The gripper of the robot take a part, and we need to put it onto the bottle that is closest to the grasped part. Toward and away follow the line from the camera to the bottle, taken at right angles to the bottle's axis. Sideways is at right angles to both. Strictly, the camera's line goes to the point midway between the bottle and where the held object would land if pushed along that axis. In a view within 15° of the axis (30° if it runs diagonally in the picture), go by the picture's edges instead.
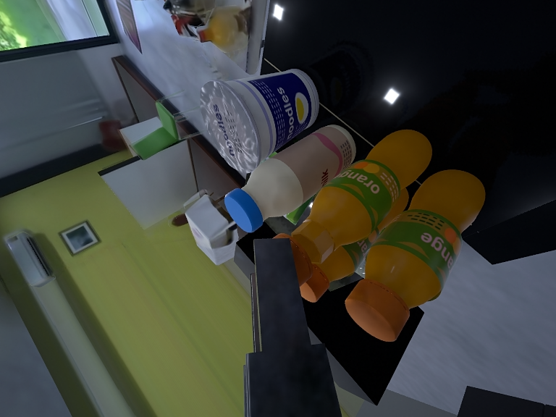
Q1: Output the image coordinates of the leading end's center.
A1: (293, 255)

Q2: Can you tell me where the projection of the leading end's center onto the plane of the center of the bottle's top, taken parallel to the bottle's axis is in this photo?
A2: (304, 245)

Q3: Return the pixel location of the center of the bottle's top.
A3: (305, 248)

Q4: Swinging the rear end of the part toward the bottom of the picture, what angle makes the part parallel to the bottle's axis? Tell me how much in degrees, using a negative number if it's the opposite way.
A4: 5

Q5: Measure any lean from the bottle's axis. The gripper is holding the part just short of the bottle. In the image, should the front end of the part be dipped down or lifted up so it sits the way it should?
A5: up

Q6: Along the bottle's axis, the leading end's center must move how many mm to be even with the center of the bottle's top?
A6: 11 mm

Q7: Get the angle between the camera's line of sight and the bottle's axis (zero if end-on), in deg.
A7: 63

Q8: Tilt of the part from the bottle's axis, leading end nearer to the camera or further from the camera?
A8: further

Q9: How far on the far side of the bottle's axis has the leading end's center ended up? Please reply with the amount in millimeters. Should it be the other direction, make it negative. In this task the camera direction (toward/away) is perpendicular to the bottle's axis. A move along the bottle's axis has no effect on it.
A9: -2

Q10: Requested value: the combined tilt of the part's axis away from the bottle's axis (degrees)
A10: 7
